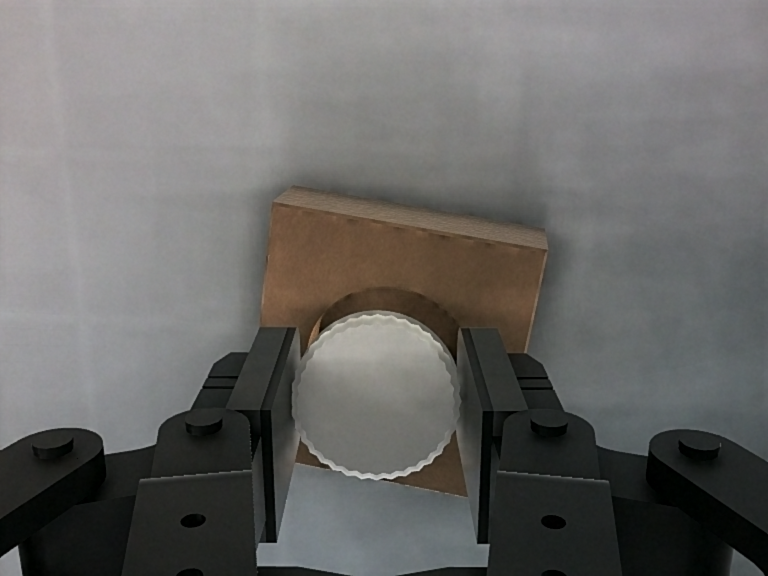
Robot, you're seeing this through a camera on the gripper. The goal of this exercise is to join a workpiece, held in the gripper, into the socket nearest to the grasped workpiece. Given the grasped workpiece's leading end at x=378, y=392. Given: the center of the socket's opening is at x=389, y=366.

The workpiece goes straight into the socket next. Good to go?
No. Swing the workpiece's rear end 20° away from the camera, pivoting on its leading end. Then slide it straight in.
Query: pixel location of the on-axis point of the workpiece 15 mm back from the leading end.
x=377, y=400
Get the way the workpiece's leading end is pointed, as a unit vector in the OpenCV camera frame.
[0.01, 0.02, 1.00]
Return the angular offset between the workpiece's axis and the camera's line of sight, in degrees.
6°
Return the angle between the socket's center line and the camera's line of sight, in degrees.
24°
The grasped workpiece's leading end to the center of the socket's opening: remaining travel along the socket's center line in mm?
12 mm
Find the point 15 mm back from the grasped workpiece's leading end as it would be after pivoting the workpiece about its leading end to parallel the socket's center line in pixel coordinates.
x=365, y=427
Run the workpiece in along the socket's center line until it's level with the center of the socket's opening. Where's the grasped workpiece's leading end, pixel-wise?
x=387, y=367
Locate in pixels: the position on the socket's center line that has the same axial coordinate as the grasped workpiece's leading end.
x=380, y=391
